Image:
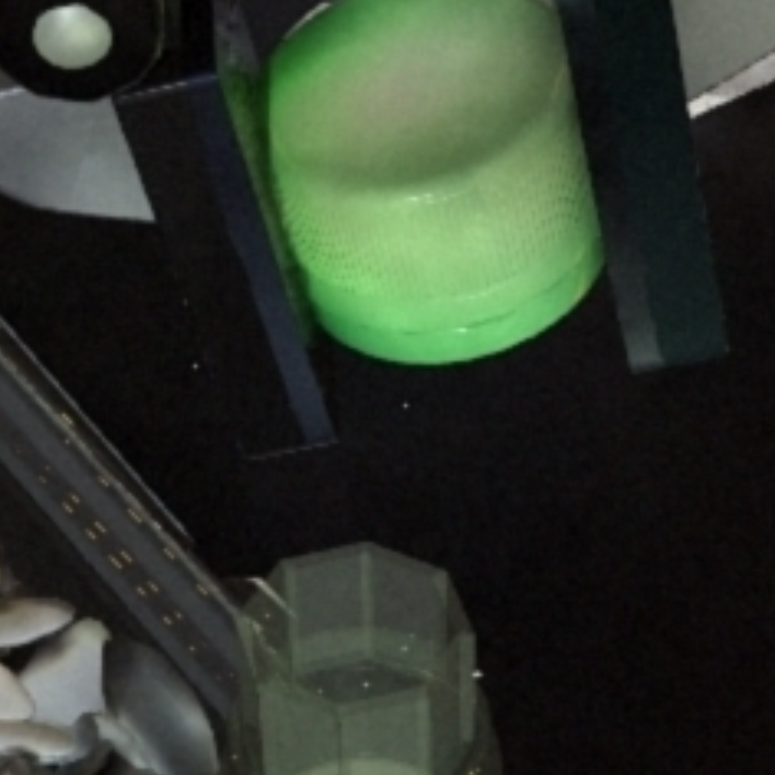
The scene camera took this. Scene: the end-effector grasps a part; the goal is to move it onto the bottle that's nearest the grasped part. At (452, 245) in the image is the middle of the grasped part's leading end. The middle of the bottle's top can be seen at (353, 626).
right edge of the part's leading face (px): (612, 220)
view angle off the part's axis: 46°
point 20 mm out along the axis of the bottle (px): (346, 458)
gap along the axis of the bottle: 36.3 mm
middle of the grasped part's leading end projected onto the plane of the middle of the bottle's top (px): (454, 568)

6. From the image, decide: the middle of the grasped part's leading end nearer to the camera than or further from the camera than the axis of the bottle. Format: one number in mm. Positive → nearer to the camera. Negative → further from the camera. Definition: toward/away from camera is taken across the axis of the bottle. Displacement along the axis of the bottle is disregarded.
-6.8

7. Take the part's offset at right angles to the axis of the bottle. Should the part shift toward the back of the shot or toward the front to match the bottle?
Toward the front

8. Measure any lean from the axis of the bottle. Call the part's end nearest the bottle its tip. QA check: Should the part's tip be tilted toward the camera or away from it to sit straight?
The tip should be tilted 7° toward the camera.

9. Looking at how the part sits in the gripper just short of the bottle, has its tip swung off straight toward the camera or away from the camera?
Its tip has swung 7° away from the camera.

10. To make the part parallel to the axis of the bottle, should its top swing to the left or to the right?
right

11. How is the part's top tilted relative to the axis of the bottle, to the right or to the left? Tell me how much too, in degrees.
left, 10°

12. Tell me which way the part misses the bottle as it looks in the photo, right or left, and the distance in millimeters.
Right, 8.9 millimeters
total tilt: 12°
